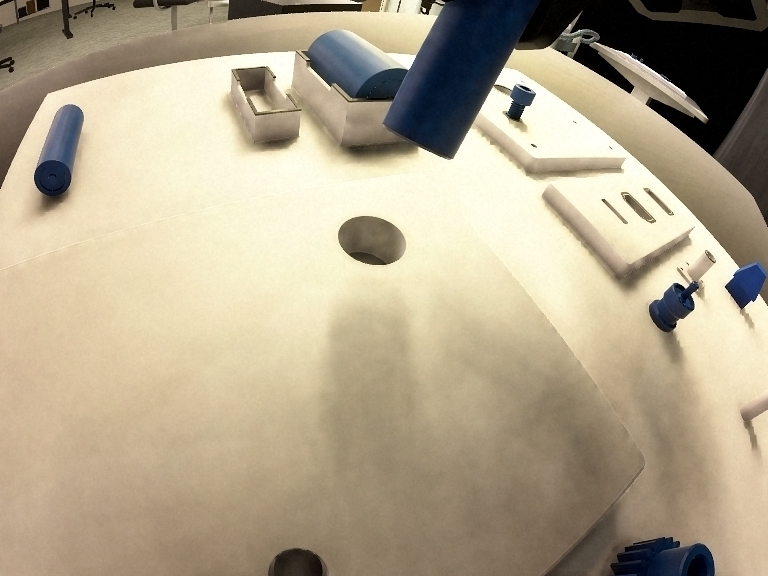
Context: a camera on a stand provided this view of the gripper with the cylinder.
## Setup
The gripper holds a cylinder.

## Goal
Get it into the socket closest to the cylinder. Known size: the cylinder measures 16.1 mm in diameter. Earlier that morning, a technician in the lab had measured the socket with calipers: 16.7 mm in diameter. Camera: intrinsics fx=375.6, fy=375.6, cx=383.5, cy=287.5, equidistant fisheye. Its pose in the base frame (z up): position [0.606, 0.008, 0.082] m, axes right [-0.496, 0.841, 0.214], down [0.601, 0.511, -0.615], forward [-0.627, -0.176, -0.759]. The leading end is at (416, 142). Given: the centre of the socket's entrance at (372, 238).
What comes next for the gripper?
Tilt the cylinder's upper end 10 degrees to the left and 22 degrees toward the viewer, pivoting on its leading end. Move the cylinder 3.3 mm to the left and 2.3 mm toward the viewer. Then guide it straight in.
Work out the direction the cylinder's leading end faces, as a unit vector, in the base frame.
[0.41, -0.04, -0.91]
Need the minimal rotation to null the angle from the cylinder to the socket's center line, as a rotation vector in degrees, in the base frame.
[2, 24, 0]
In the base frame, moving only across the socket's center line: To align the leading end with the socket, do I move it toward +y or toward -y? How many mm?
-y, 2.3 mm
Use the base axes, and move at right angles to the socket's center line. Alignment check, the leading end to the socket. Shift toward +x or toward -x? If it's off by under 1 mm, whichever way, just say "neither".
+x
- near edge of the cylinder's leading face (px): (419, 147)
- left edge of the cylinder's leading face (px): (380, 124)
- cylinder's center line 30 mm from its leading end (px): (484, 17)
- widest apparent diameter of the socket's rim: 69 px
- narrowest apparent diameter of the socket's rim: 47 px
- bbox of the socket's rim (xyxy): [338, 216, 406, 264]
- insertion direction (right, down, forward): [-0.21, 0.61, 0.76]
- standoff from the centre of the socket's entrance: 27.0 mm
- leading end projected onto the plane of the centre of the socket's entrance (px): (387, 236)
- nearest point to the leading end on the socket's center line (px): (399, 142)
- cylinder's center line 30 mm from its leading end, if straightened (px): (462, 0)
